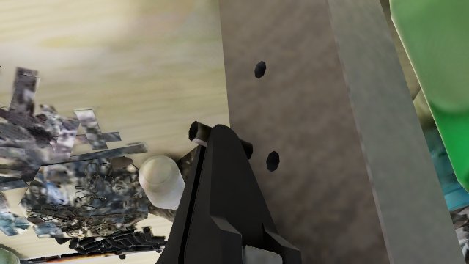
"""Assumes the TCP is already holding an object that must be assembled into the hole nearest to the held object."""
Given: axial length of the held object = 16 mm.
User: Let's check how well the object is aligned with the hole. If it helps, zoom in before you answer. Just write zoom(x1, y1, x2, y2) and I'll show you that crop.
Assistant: zoom(160, 80, 320, 240)
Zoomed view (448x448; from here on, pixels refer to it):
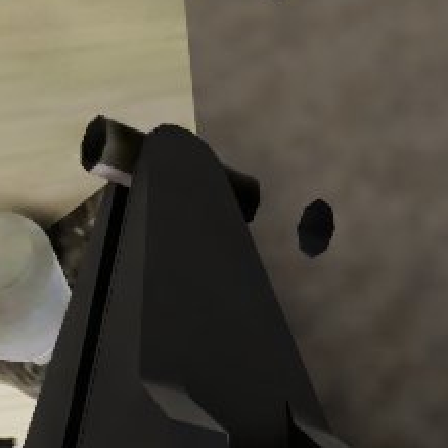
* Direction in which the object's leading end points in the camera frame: [0.80, 0.32, 0.51]
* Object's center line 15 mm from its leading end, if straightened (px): (115, 149)
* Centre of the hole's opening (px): (315, 228)
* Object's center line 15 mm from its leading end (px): (107, 148)
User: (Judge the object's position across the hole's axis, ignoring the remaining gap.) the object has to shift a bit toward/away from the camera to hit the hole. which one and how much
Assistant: away, 2.6 mm
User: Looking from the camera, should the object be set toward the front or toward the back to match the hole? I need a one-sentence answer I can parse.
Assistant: It should be set toward the back.
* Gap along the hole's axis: 11.2 mm
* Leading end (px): (245, 201)
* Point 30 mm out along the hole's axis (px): (64, 129)
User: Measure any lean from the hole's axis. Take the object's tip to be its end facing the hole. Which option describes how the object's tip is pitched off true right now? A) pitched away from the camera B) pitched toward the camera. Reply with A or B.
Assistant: B
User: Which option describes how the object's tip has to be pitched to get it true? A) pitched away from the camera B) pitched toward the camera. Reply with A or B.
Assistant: A
